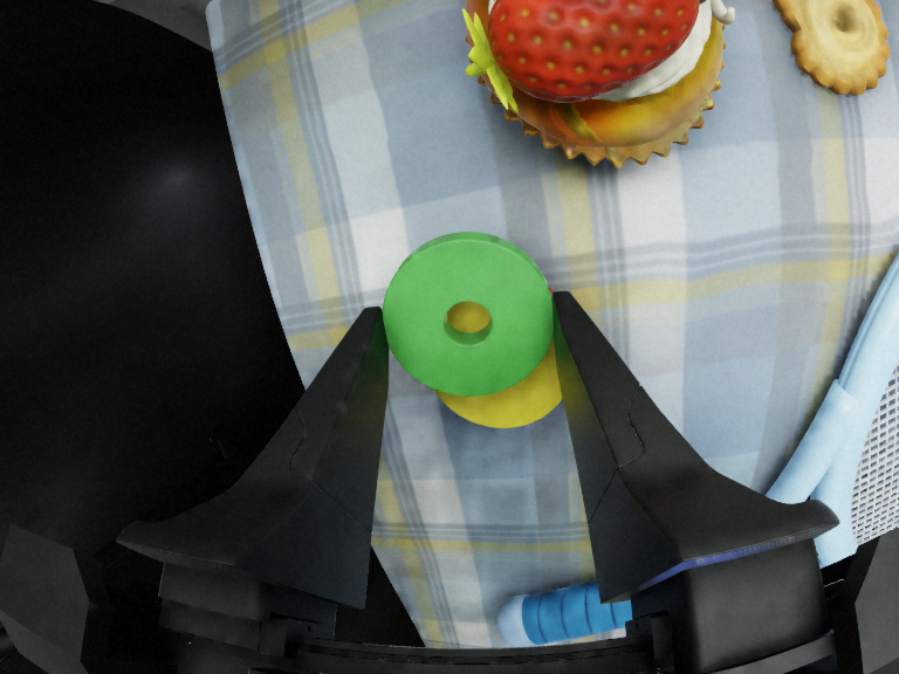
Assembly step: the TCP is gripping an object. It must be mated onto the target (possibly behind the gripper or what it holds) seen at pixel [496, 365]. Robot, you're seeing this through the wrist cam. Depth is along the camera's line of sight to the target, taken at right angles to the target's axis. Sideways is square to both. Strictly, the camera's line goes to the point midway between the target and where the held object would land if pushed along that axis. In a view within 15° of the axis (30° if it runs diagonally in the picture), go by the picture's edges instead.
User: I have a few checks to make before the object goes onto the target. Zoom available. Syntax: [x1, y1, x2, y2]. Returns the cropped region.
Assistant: [290, 60, 720, 490]
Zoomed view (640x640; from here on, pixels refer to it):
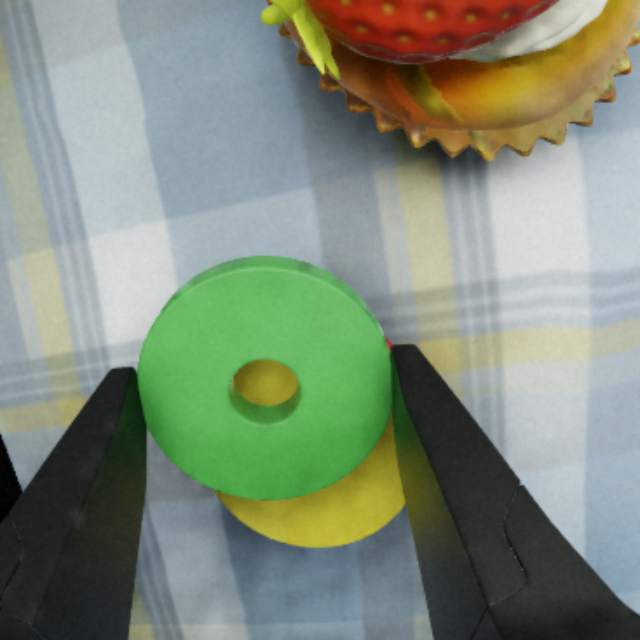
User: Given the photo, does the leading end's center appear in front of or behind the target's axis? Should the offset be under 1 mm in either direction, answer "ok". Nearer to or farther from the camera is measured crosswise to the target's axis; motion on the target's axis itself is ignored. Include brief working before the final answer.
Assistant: Leading end at (266, 374), target at (306, 454)
Gap along the axis ≈ 4.6 mm
Pushed straight on, it lands at (271, 366)
Its miss has a component of 64.8 px toward the viewer
Scale that way ≈ 4.79 px/mm
Offset = 64.8 / 4.79 = 13.5 mm
So: in front
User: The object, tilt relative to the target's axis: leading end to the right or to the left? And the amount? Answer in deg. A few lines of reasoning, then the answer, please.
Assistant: Leading end at (266, 374)
10 mm back along its center line: (264, 398)
If it were straight, that would be at (253, 394)
The difference has a component of 11.2 px to the right
At about 6.05 px/mm, that's 11.2 / 6.05 = 1.9 mm
Its rear end leans asin(1.9 / 10) = 11° that way, so its leading end points to the left
So: left, 11°
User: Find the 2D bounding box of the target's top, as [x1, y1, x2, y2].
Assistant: [197, 346, 420, 549]
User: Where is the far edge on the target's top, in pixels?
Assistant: (263, 537)
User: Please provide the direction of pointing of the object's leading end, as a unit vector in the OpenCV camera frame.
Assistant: [0.08, -0.45, 0.89]
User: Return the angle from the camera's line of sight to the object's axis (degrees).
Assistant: 23°
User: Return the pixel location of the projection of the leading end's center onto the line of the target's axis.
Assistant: (302, 465)
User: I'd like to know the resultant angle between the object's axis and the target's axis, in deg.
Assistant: 11°
